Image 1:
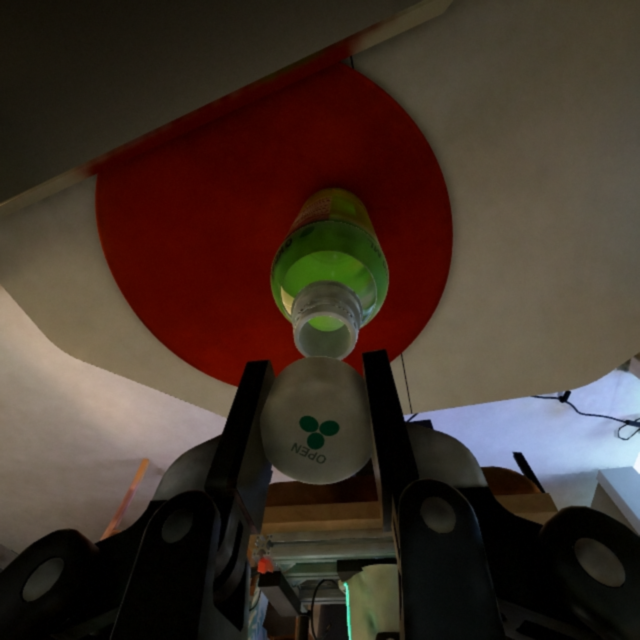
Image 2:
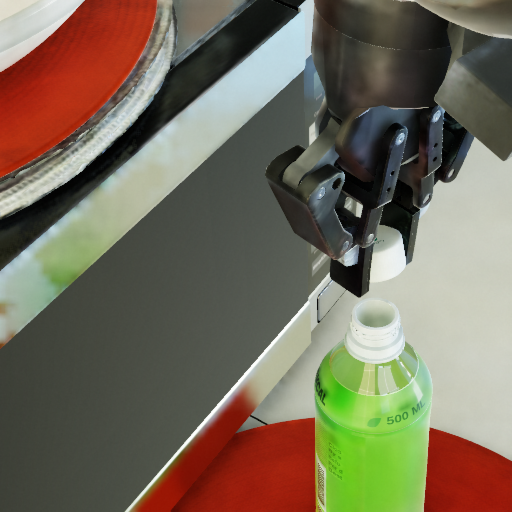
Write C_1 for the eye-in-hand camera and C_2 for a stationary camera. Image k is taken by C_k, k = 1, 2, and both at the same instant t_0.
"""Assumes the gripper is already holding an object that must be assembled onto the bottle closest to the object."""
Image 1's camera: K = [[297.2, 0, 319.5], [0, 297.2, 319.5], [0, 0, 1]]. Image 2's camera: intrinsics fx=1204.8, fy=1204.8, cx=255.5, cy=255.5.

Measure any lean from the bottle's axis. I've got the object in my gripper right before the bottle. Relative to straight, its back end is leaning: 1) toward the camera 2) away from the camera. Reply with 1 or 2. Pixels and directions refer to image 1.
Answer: 1

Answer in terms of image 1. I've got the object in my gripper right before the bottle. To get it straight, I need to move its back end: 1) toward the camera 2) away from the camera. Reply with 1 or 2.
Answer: 2

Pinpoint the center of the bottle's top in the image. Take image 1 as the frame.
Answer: (324, 338)

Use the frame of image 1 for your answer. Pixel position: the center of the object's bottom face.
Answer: (320, 400)

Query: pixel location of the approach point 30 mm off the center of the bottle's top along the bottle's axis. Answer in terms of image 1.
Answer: (320, 393)

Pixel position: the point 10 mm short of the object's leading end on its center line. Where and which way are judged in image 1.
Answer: (318, 420)

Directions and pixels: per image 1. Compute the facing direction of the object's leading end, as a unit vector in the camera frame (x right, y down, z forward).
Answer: [0.05, -0.27, 0.96]

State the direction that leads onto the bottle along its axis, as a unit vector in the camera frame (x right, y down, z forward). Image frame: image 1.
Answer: [0.06, -0.50, 0.86]

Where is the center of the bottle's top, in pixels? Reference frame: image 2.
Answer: (375, 313)

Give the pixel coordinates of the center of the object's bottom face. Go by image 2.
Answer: (376, 267)

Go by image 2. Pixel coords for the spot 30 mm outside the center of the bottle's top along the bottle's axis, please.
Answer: (376, 271)

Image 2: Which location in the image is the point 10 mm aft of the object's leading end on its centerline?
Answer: (374, 251)

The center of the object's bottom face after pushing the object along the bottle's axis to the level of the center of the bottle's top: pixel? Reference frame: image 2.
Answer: (375, 313)

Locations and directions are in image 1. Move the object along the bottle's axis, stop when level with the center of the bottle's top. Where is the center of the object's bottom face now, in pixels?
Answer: (324, 339)

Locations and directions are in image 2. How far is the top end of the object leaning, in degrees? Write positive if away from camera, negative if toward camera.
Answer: +10.8°

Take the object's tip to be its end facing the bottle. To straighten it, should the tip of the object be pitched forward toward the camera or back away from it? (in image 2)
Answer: The tip should be pitched back away from the camera.
